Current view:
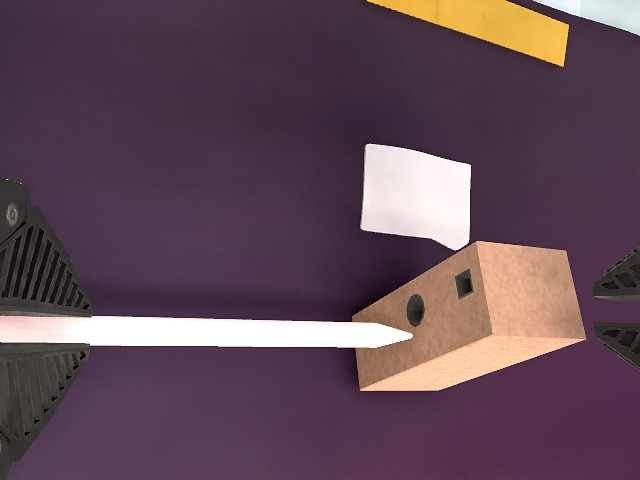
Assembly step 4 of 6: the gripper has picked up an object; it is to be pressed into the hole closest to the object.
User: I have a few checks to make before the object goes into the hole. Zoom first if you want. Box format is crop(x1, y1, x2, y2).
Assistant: crop(350, 270, 470, 390)
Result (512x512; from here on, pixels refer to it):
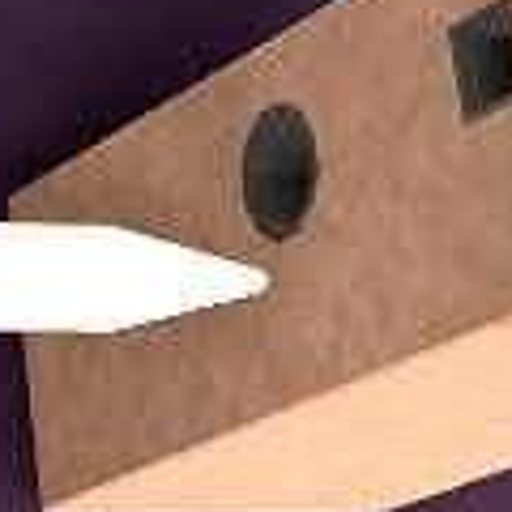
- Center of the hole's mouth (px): (279,171)
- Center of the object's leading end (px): (265,280)
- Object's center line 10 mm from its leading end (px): (164,278)
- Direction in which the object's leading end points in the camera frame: [0.90, 0.07, 0.42]
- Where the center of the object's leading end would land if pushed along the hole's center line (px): (279,281)
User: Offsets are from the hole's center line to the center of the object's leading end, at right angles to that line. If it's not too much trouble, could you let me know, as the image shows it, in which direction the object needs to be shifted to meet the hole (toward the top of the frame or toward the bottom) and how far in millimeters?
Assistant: Toward the top of the frame, 9.3 mm
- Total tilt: 1°
